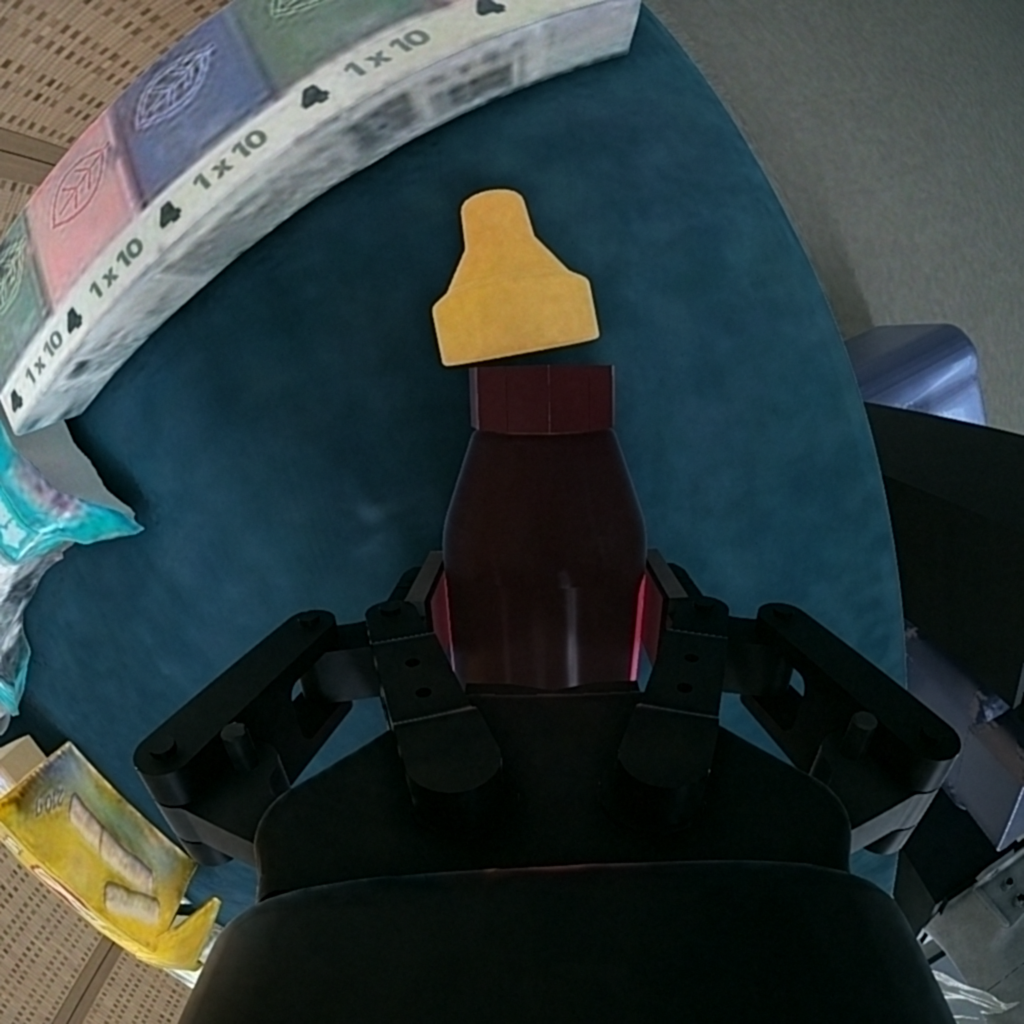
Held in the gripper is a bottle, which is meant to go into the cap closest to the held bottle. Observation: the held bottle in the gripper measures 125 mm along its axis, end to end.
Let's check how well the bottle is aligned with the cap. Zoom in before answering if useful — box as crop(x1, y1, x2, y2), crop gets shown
crop(270, 300, 820, 850)
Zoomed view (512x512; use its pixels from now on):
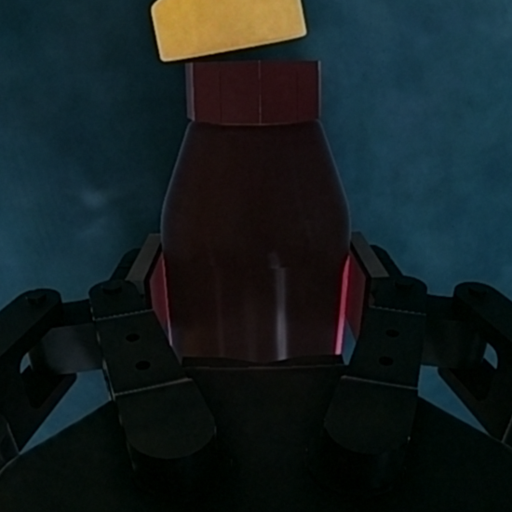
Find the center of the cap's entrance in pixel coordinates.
(233, 47)
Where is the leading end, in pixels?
(253, 61)
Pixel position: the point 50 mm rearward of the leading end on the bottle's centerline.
(255, 233)
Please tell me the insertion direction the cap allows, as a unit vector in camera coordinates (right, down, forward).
[-0.19, -0.94, -0.27]
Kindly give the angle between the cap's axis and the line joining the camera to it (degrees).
88°
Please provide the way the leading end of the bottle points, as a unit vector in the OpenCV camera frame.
[-0.03, -0.96, -0.28]
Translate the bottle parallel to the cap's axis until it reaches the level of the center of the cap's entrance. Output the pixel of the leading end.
(250, 43)
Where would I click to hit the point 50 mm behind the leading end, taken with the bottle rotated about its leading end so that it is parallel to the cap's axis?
(282, 230)
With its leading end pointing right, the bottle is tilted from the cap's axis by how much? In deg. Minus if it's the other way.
+9
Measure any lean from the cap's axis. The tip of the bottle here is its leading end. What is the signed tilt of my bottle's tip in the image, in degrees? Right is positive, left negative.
9°
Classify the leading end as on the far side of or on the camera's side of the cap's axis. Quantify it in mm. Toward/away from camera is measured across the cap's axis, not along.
Unclear from this view: somewhere between 30 mm to the camera's side and 0 mm. A closer look or another angle would help.
